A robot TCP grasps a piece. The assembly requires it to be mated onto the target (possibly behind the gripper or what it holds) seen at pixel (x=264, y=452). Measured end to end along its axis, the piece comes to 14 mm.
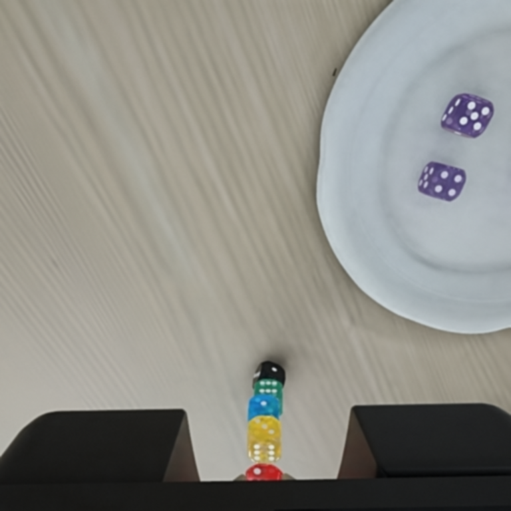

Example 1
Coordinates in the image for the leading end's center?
(263, 475)

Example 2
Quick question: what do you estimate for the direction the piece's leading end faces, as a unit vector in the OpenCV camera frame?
[0.00, -0.36, 0.93]

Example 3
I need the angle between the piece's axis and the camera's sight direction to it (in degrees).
51°

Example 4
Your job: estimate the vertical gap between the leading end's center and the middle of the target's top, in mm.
10 mm

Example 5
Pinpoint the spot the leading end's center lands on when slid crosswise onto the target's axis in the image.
(263, 474)

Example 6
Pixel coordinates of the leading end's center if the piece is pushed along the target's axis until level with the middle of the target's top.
(263, 454)
